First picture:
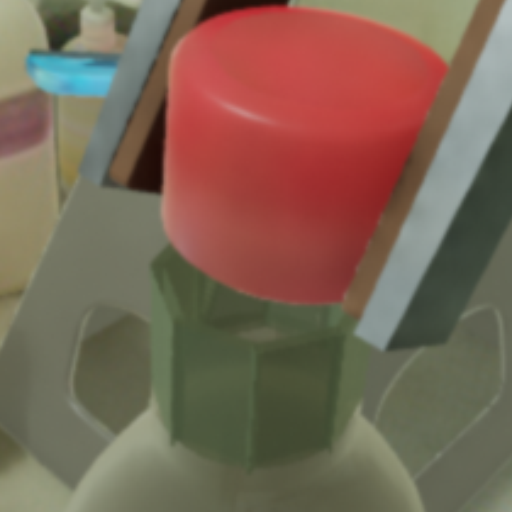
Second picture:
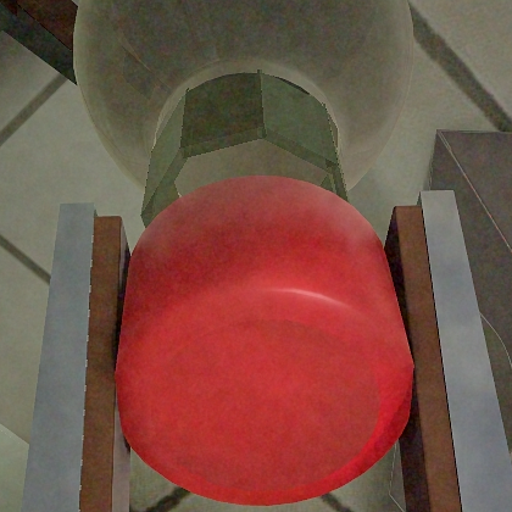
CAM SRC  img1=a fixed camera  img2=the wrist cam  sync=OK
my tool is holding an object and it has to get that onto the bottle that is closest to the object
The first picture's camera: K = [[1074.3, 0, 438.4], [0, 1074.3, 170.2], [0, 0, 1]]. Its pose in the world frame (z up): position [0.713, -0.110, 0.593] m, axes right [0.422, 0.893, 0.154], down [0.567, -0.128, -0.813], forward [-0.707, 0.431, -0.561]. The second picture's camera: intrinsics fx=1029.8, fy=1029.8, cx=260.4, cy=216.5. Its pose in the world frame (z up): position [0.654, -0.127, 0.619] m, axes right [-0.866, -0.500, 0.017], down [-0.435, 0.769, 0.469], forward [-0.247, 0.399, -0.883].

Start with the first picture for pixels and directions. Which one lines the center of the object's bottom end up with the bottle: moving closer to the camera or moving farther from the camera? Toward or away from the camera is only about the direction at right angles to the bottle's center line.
Closer
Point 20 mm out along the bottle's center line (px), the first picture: (278, 124)
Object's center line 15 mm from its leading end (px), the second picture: (262, 360)
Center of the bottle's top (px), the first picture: (266, 270)
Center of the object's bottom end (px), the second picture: (257, 280)
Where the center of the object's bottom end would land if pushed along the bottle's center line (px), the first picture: (296, 243)
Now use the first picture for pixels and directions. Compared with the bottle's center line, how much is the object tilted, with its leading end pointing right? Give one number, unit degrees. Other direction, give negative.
-1.4
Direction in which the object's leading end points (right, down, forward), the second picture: [-0.04, -0.53, 0.85]
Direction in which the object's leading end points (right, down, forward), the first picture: [-0.17, 0.85, 0.50]
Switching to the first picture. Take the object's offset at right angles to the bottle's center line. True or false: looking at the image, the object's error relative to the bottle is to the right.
True
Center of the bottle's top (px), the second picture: (250, 227)
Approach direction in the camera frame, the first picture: [-0.15, 0.81, 0.56]
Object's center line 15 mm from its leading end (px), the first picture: (312, 120)
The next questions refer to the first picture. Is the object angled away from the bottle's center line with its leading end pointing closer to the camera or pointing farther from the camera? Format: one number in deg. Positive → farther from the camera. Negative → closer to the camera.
-3.9
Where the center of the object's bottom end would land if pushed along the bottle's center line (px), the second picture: (257, 272)
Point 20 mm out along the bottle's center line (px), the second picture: (251, 320)
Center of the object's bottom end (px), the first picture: (298, 231)
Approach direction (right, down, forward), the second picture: [-0.02, -0.47, 0.88]
